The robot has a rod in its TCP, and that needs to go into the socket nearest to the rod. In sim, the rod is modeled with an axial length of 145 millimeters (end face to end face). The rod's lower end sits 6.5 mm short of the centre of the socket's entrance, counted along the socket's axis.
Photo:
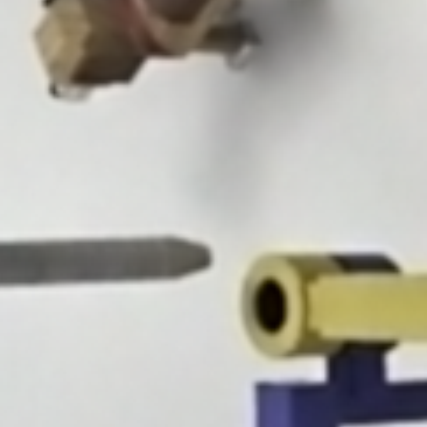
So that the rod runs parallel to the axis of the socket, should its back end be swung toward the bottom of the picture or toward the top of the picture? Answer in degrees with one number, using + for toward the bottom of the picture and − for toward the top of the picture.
-1
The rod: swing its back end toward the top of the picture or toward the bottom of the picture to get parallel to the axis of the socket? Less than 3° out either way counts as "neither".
neither
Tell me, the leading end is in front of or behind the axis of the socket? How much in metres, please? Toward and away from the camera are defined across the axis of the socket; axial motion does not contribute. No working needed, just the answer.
Behind, 0.0048 m
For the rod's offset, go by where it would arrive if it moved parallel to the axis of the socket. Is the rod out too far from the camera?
Yes
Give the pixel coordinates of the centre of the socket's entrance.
[270, 306]
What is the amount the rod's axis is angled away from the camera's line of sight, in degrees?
56°
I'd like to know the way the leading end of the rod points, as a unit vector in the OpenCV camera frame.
[0.92, -0.01, 0.39]
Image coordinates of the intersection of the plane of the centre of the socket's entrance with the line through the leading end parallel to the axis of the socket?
[246, 256]
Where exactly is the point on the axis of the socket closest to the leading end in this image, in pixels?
[229, 307]
